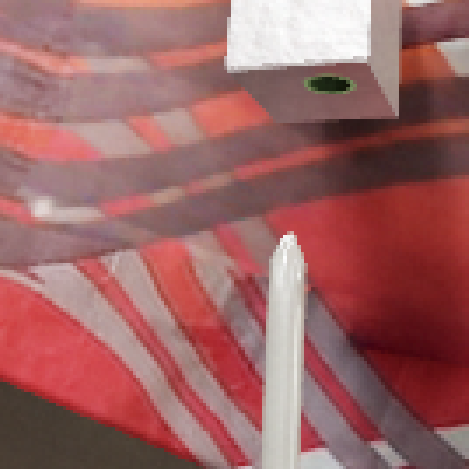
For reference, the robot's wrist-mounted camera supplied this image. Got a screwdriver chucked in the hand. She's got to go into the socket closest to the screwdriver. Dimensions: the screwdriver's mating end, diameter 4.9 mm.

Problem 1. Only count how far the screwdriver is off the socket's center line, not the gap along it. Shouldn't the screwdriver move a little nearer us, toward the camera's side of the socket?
No

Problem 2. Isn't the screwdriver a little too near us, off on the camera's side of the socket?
Yes

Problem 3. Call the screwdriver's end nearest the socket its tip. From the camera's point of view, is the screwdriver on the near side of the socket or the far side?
The near side.

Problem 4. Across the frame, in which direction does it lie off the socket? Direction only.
left

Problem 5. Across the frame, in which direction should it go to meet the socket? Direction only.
right
